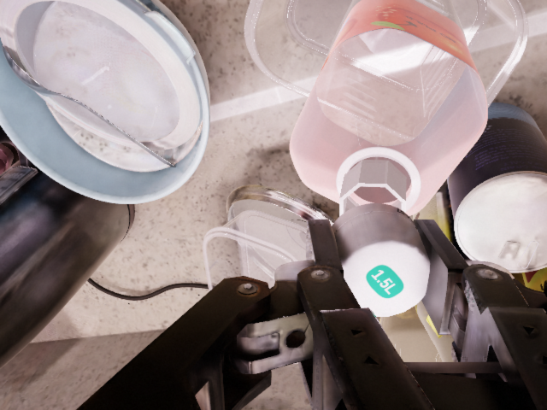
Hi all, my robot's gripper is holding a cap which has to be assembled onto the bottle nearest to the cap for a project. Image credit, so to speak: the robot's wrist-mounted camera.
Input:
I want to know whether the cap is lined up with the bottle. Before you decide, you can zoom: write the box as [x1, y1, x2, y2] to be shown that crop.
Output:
[270, 130, 450, 310]
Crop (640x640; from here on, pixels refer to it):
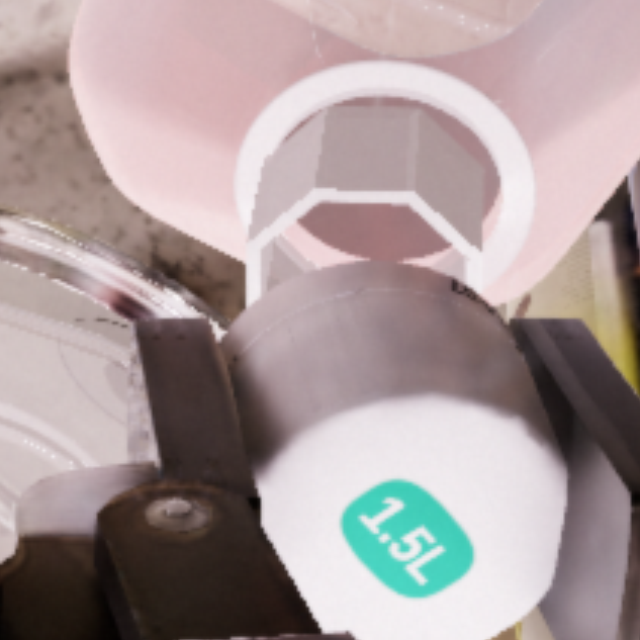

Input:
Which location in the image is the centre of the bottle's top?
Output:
[361, 289]

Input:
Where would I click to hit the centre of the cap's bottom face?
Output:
[360, 399]

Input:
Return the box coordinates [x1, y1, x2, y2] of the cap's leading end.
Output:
[199, 258, 523, 528]

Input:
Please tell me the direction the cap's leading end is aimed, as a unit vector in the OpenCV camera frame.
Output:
[0.00, -0.47, 0.88]

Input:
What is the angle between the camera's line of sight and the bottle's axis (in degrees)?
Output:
34

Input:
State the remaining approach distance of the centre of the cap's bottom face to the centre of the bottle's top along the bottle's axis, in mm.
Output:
15.5 mm

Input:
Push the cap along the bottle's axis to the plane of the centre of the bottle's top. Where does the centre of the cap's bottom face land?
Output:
[369, 310]

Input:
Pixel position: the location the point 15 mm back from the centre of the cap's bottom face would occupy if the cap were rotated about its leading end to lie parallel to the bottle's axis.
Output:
[351, 499]

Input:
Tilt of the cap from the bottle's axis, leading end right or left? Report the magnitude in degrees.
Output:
13° left

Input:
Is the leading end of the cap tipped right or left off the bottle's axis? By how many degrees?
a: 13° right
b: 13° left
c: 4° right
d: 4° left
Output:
b

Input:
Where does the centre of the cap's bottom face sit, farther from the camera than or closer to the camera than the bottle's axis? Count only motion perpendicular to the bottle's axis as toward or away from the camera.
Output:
farther

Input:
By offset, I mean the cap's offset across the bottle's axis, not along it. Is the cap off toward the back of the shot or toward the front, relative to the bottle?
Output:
Toward the back

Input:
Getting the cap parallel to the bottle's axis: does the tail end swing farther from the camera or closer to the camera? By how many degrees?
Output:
5° farther

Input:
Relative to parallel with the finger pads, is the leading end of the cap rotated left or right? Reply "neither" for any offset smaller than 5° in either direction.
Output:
neither

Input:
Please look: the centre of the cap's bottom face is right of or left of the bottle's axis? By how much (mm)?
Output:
1.0 mm right

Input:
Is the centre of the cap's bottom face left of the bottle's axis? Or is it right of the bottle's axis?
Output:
right
